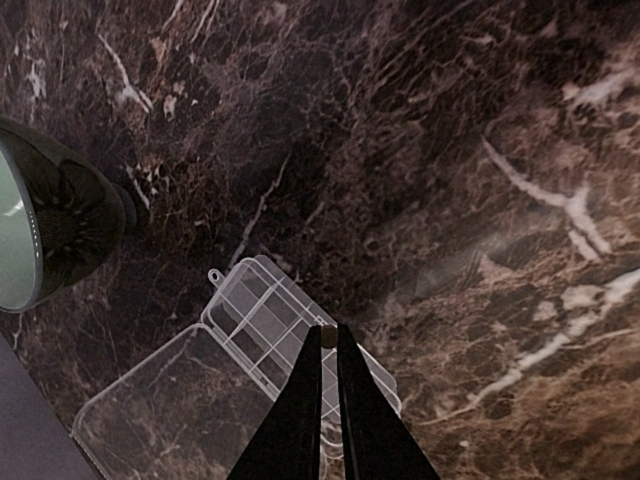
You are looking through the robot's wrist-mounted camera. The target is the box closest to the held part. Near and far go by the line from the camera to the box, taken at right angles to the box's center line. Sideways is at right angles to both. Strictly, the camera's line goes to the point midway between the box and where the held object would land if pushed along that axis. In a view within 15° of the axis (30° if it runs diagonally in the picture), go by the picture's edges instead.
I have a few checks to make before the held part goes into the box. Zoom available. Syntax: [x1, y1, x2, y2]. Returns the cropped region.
[240, 220, 460, 440]
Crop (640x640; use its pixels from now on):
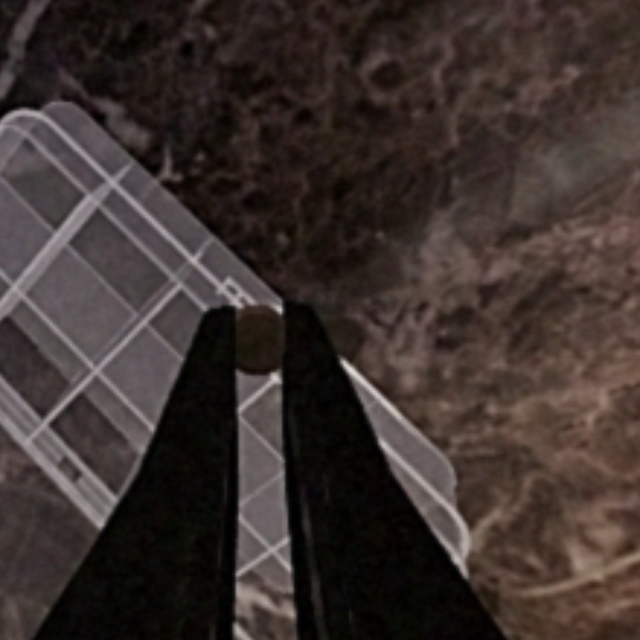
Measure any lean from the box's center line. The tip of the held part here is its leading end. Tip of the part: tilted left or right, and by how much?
Left by 13.3°
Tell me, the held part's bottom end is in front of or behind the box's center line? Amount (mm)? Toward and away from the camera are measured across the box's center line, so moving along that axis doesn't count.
in front, 20.8 mm
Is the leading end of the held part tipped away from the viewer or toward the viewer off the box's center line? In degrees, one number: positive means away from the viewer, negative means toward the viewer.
+7.7
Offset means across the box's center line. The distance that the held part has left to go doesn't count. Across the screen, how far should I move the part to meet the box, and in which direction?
9.4 mm to the left
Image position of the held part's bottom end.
(257, 329)
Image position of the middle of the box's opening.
(181, 374)
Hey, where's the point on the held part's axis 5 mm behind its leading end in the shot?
(258, 347)
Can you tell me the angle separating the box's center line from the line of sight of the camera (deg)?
45.1 degrees
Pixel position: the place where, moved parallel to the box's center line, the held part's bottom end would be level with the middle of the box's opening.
(261, 318)
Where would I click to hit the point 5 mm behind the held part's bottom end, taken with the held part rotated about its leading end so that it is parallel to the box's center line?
(250, 347)
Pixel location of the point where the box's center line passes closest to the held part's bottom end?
(174, 386)
